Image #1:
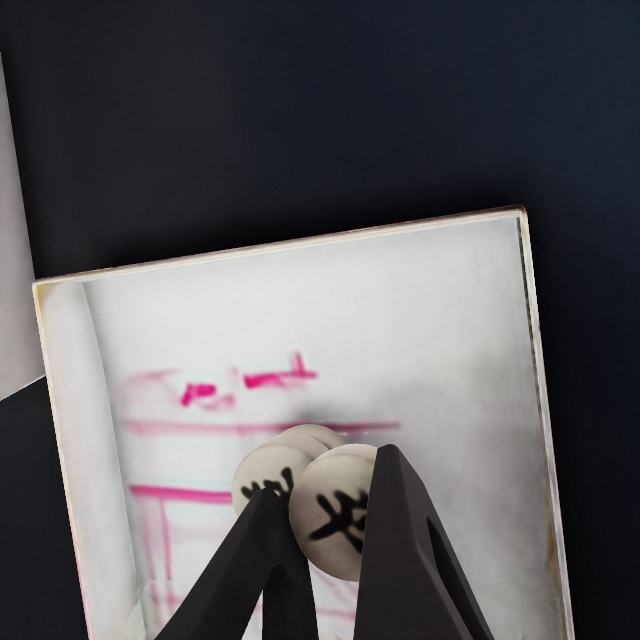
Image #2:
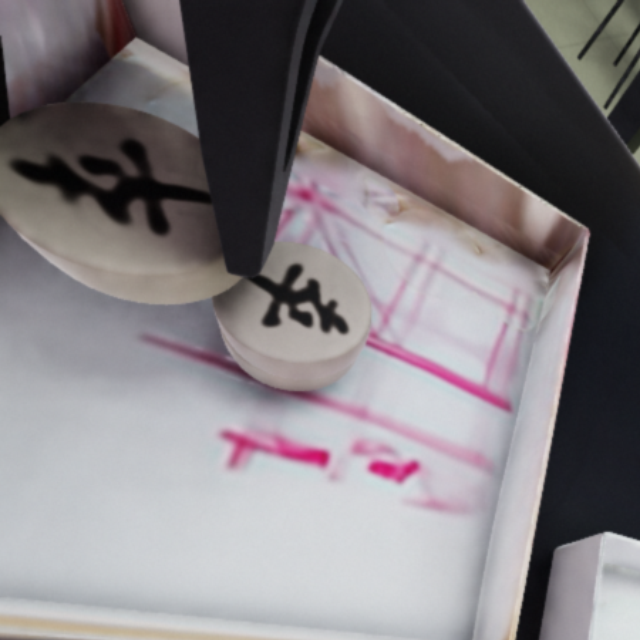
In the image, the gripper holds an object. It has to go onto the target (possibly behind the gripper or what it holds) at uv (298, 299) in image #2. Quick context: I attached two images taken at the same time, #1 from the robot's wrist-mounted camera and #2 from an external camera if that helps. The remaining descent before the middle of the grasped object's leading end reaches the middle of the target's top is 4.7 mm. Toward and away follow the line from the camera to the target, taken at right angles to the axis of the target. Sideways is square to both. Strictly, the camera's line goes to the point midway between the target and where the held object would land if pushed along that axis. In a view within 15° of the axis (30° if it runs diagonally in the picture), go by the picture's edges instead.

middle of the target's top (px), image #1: (281, 499)
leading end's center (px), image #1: (361, 502)
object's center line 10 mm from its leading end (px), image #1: (348, 518)
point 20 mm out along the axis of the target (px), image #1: (247, 535)
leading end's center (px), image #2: (156, 230)
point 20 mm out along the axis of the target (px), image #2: (291, 232)
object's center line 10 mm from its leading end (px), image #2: (130, 188)
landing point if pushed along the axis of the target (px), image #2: (166, 248)
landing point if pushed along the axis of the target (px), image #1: (366, 495)

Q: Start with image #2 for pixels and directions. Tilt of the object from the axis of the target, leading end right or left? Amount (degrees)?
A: right, 1°

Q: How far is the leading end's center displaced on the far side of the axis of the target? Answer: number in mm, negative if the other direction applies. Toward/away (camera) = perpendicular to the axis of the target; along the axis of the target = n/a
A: 12

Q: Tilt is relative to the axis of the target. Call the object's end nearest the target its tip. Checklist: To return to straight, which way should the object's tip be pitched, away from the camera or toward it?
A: The tip should be pitched 3° toward the camera.

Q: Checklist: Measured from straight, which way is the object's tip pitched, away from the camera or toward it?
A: The tip is pitched 3° away from the camera.

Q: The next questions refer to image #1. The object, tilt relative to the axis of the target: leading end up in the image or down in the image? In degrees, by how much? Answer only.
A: down, 3°
